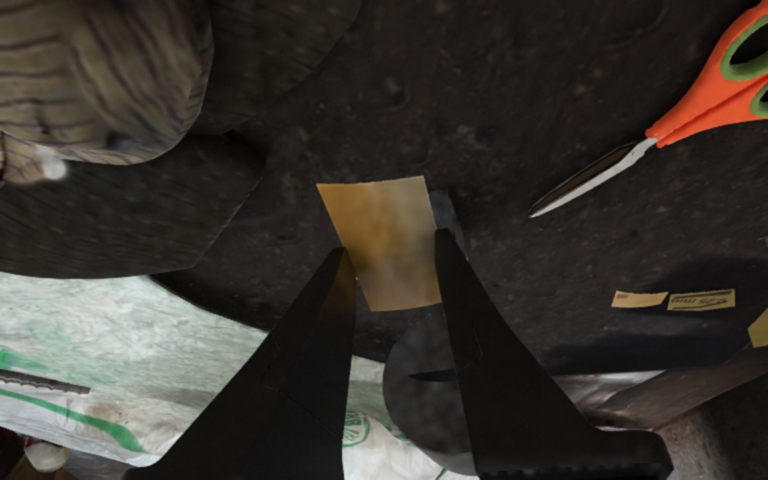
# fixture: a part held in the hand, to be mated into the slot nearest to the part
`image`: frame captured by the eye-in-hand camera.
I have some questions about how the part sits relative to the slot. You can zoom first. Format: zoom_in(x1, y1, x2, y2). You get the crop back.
zoom_in(320, 120, 600, 400)
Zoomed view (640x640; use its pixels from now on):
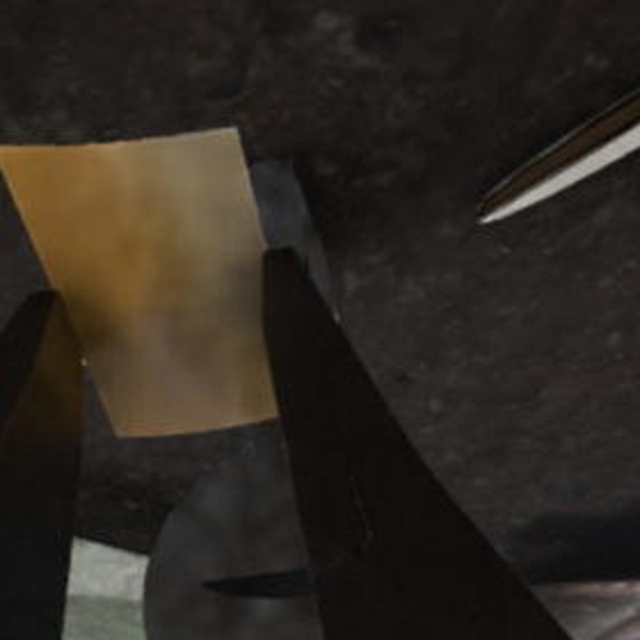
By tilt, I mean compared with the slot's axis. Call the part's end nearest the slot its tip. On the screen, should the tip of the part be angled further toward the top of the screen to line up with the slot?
Yes
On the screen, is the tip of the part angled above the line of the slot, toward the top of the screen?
No
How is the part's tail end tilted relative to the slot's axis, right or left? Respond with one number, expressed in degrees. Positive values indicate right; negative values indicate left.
-1
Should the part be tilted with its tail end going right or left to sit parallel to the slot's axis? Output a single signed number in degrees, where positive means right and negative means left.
1
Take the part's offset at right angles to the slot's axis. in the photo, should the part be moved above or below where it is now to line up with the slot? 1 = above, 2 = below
2
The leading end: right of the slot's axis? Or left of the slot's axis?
left
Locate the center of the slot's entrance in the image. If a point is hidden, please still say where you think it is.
[302, 583]
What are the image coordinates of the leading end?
[212, 429]
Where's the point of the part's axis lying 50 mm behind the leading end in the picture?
[87, 126]
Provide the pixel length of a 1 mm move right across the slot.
6.8
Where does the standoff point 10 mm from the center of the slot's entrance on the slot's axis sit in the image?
[286, 558]
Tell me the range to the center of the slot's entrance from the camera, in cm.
16.8 cm
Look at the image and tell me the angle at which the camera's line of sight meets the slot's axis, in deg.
23°
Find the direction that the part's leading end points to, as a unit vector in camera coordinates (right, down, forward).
[0.32, 0.78, 0.54]
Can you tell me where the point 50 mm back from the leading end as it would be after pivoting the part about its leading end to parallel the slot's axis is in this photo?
[78, 216]
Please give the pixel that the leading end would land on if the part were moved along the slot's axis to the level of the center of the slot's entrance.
[250, 491]
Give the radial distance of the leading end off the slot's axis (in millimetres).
16.9 mm
